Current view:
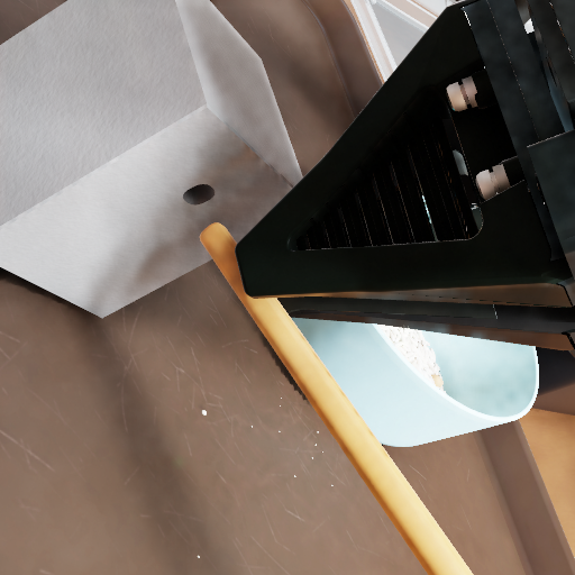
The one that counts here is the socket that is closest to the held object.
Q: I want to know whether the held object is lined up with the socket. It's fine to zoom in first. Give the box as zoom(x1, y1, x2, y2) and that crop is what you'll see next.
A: zoom(140, 160, 280, 300)
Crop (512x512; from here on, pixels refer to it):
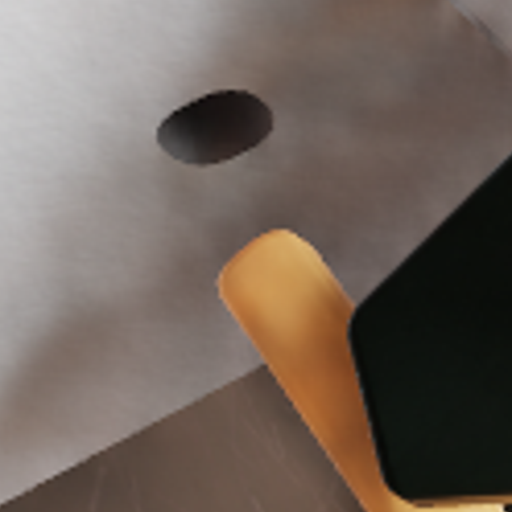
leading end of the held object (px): [259, 261]
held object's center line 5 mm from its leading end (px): [294, 311]
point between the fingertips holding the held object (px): [420, 443]
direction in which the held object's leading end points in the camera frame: [-0.52, -0.72, 0.46]
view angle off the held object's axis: 57°
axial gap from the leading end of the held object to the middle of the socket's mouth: 1.20 cm
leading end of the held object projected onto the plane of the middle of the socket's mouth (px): [220, 126]
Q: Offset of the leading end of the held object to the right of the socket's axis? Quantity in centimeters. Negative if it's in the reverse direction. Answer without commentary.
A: +0.04
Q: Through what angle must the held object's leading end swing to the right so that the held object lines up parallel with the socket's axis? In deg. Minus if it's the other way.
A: +16
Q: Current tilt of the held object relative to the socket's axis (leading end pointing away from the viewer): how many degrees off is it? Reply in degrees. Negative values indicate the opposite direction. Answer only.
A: +1
